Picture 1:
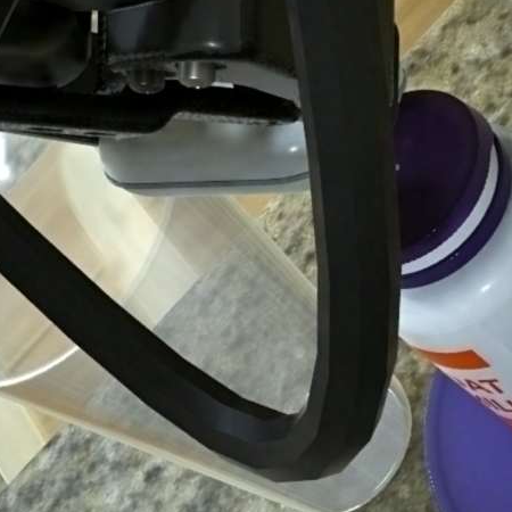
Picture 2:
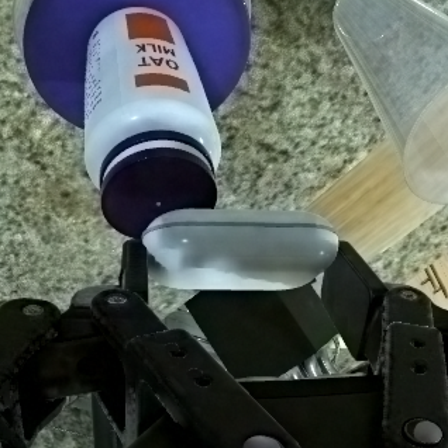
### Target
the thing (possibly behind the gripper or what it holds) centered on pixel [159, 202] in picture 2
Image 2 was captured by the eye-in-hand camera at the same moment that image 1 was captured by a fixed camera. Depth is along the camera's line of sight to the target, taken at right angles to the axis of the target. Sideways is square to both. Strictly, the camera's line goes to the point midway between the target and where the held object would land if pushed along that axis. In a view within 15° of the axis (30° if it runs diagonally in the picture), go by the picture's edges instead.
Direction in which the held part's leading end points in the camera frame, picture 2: [0.04, -0.93, 0.37]
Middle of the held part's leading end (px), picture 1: (265, 151)
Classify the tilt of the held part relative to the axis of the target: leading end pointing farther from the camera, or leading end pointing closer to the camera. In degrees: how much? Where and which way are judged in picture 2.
25° closer
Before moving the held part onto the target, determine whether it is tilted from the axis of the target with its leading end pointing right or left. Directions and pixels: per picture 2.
Right
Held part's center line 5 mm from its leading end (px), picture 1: (257, 130)
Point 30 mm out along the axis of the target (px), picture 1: (308, 90)
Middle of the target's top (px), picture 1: (393, 170)
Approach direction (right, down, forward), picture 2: [-0.06, -0.67, 0.74]
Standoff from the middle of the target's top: 12 mm
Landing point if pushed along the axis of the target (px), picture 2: (229, 197)
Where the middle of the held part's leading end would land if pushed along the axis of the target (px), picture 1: (300, 181)
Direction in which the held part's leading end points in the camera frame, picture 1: [0.30, 0.80, 0.52]
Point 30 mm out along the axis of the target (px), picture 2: (170, 273)
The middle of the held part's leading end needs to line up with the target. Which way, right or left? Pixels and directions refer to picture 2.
Left
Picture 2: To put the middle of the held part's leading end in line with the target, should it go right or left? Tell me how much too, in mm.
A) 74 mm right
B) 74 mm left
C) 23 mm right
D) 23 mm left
D
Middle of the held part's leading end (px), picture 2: (237, 224)
